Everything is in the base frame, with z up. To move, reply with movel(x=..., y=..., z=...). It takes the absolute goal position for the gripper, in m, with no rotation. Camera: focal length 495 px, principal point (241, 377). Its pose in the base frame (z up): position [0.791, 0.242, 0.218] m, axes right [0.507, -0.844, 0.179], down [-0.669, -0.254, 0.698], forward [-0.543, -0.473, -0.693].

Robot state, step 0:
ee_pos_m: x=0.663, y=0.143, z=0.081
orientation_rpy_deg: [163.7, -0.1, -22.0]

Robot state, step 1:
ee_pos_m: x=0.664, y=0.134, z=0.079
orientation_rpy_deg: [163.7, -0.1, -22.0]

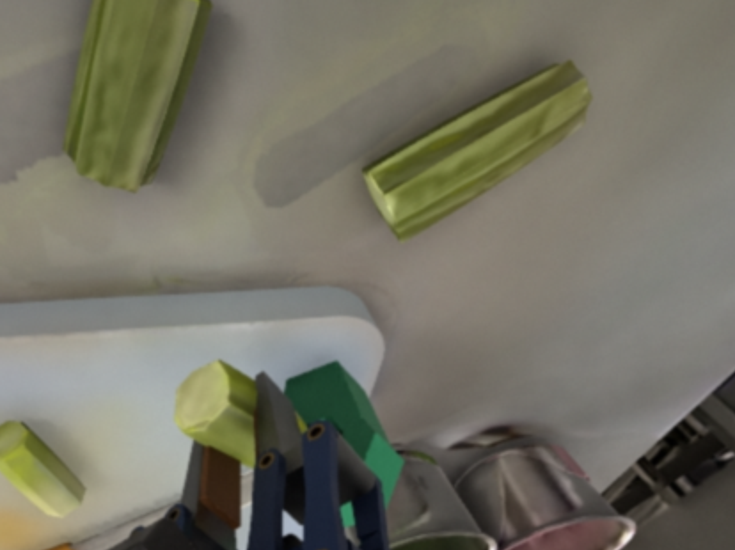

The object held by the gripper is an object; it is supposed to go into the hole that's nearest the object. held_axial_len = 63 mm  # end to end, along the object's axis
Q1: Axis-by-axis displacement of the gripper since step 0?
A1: x=0.001, y=-0.009, z=-0.002
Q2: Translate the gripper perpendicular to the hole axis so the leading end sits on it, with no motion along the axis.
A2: movel(x=0.670, y=0.132, z=0.075)
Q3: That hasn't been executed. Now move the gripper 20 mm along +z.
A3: movel(x=0.664, y=0.134, z=0.099)
